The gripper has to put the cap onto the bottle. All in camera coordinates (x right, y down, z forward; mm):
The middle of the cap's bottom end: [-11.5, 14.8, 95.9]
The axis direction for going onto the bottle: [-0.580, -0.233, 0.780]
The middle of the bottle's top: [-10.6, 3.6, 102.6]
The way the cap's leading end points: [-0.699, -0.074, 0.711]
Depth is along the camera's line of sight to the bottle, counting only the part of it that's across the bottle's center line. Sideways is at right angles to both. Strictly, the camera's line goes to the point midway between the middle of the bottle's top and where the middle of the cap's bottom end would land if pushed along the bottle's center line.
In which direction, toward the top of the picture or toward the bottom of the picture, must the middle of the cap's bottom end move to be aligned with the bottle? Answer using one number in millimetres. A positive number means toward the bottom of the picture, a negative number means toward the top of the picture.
-10.8
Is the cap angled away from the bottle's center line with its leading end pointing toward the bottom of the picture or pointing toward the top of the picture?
down
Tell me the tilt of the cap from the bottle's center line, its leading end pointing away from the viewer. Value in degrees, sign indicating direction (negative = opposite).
-2.3
